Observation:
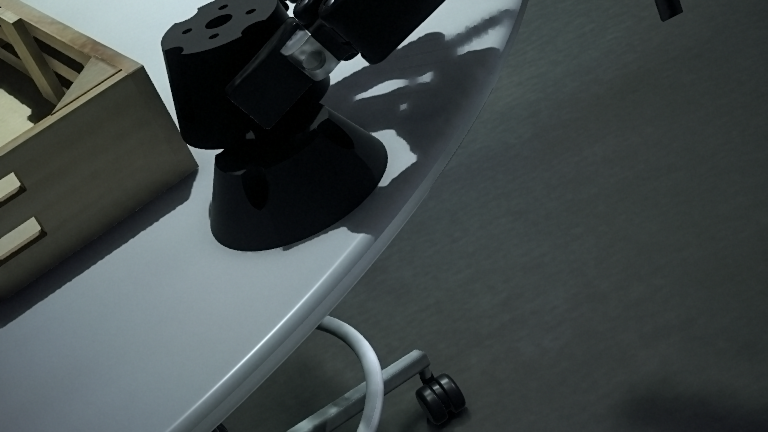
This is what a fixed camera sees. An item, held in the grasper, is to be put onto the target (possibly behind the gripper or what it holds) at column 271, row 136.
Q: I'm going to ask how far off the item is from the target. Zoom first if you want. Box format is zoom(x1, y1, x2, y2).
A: zoom(130, 10, 420, 300)
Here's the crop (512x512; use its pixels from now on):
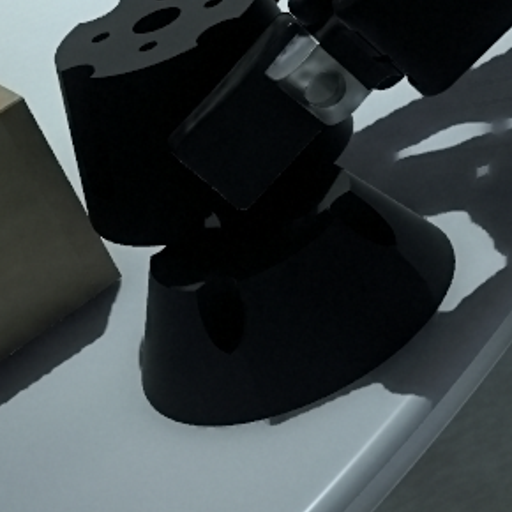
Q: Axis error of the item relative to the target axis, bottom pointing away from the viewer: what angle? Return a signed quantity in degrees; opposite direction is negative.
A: 0
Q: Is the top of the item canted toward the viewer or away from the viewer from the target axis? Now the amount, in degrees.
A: 0°
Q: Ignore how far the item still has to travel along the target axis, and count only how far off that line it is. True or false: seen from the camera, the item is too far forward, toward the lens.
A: False
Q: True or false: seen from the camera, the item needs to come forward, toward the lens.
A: True
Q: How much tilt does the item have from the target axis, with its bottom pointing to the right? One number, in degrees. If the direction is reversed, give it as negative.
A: -3
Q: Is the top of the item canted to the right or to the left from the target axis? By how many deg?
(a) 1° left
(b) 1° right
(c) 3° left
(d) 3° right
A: d
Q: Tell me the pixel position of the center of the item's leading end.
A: [221, 167]
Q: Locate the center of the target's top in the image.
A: [249, 223]
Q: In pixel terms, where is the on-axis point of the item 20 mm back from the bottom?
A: [187, 89]
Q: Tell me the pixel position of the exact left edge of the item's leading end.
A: [91, 225]
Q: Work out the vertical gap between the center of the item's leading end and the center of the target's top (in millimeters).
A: 3.0
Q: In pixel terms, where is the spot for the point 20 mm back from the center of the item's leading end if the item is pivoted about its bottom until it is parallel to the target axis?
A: [182, 92]
